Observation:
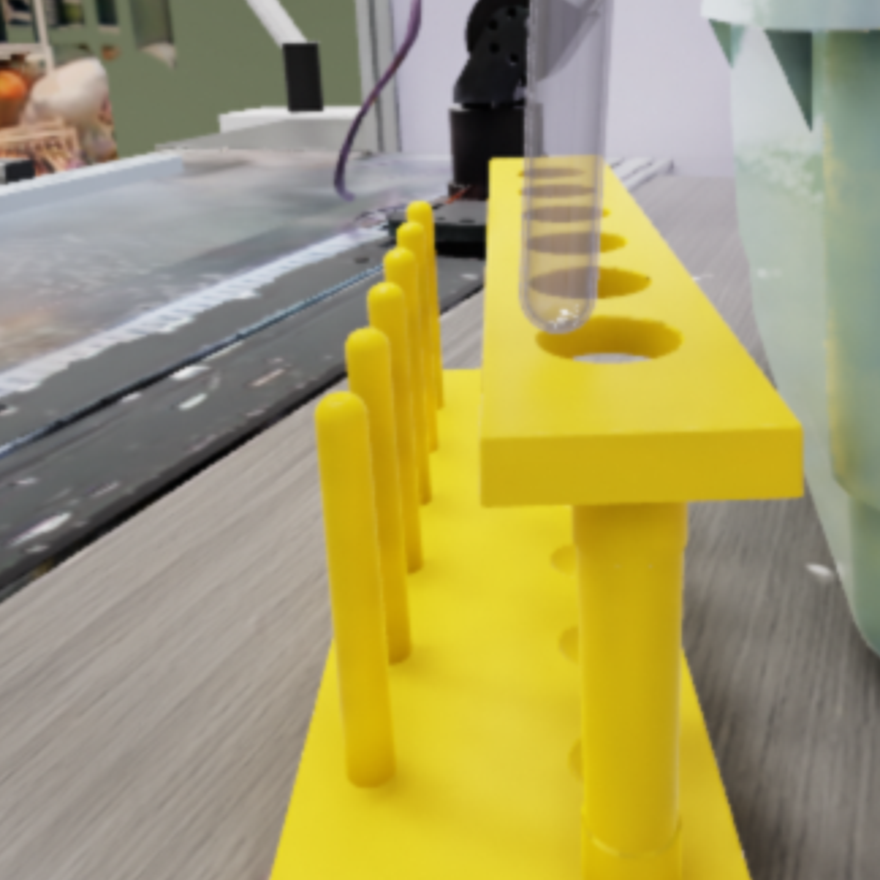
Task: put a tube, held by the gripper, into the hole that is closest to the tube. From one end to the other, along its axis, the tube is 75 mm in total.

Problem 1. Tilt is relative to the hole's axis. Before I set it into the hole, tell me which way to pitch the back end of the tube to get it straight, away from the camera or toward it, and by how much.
Toward the camera by 6°
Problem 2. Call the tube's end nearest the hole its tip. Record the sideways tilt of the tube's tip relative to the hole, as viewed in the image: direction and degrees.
Left, 4°
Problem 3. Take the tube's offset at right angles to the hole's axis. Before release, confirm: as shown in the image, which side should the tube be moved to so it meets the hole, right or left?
Right
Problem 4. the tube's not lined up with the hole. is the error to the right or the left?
to the left
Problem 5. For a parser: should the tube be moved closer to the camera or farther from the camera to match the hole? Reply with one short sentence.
It should be moved farther from the camera.
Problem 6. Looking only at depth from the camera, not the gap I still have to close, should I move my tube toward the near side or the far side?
Toward the far side.
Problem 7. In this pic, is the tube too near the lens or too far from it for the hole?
Too near
